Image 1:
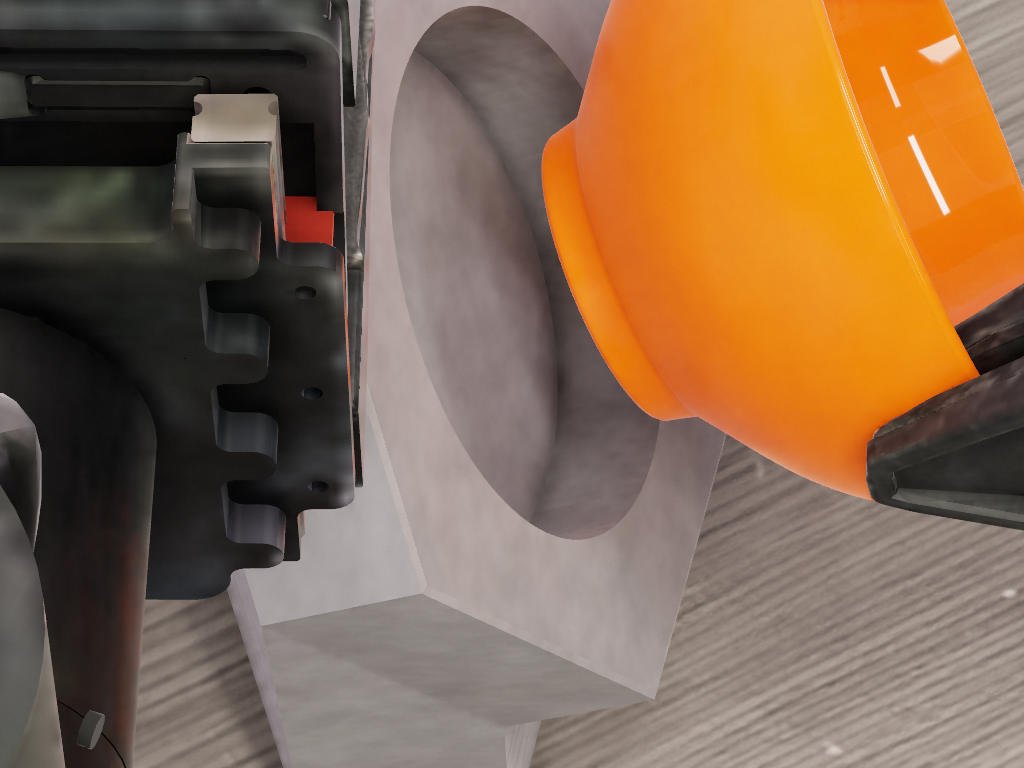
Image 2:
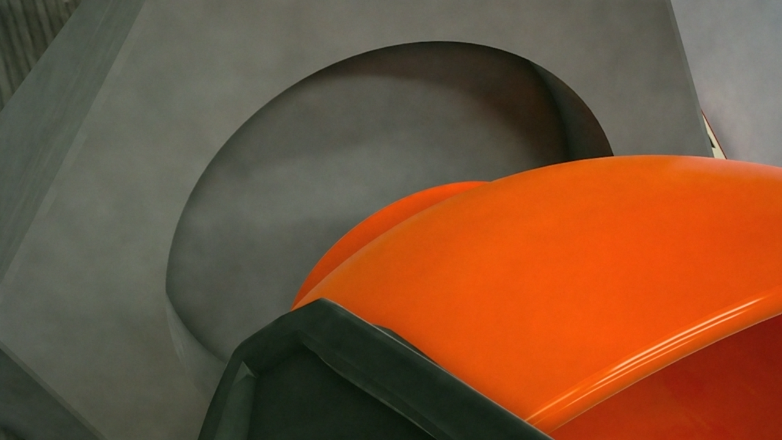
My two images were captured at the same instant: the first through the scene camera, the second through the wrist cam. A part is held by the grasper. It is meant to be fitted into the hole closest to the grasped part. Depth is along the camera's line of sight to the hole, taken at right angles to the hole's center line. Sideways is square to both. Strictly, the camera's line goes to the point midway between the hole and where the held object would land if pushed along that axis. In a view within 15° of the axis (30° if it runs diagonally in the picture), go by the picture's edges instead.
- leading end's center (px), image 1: (608, 278)
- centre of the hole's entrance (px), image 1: (533, 271)
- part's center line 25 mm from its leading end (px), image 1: (754, 219)
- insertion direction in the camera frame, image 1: [-0.86, 0.20, 0.46]
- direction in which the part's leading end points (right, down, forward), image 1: [-0.89, 0.35, 0.29]
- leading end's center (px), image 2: (423, 297)
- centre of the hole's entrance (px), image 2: (410, 273)
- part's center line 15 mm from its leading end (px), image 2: (466, 365)
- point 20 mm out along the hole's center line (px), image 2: (451, 338)
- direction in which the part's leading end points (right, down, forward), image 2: [-0.41, -0.62, 0.67]
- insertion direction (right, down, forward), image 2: [-0.32, -0.47, 0.82]
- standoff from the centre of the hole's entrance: 0.015 m
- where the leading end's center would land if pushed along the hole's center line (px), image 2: (394, 252)
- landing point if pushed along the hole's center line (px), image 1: (526, 298)
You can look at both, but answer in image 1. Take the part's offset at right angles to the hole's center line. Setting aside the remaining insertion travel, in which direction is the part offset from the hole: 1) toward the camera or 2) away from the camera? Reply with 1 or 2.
1
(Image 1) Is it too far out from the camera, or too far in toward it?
Too far in toward the camera, 5 mm.
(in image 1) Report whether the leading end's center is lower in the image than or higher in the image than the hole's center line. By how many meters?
0.004 m lower
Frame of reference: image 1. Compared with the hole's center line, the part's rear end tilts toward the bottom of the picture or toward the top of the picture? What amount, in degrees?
8.1° up
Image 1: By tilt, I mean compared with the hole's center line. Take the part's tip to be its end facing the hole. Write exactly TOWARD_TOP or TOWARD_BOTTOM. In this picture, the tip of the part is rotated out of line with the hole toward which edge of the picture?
TOWARD_BOTTOM
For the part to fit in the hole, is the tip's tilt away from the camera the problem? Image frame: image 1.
No
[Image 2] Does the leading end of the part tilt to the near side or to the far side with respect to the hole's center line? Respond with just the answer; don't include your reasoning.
near side
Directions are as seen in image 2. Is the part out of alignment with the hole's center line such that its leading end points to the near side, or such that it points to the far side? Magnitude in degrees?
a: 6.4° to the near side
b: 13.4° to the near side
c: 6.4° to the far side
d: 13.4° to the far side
b
